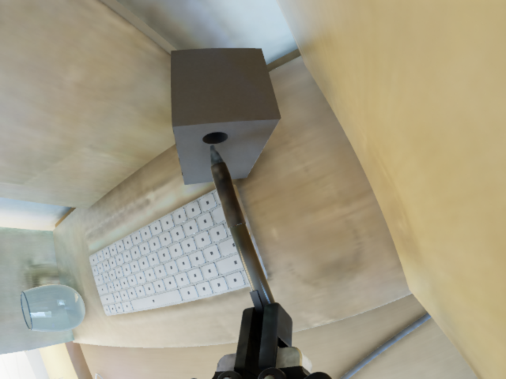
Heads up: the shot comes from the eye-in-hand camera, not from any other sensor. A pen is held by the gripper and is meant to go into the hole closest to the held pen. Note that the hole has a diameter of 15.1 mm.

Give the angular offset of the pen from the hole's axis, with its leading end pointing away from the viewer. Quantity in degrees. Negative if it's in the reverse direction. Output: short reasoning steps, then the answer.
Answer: If it were straight, the pen would be seen about 65° from end-on
It's seen about 66° from end-on
Its rear end leans 66 - 65 = 1° away from the viewer, so its leading end points toward the viewer
=> -1
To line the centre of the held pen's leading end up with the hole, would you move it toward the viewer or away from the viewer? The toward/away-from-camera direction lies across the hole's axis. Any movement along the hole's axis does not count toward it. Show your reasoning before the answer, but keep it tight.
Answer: Leading end at [211, 145], hole at [215, 138]
Gap along the axis ≈ 2.1 mm
Pushed straight in, it lands at [211, 142]
Its miss has a component of 4.0 px away from the viewer
Scale that way ≈ 0.73 px/mm
Offset = 4.0 / 0.73 = 5.5 mm
=> toward
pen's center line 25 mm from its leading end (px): [224, 184]
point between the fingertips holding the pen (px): [269, 313]
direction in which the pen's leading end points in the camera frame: [-0.33, -0.93, 0.19]
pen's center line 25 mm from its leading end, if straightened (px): [217, 185]
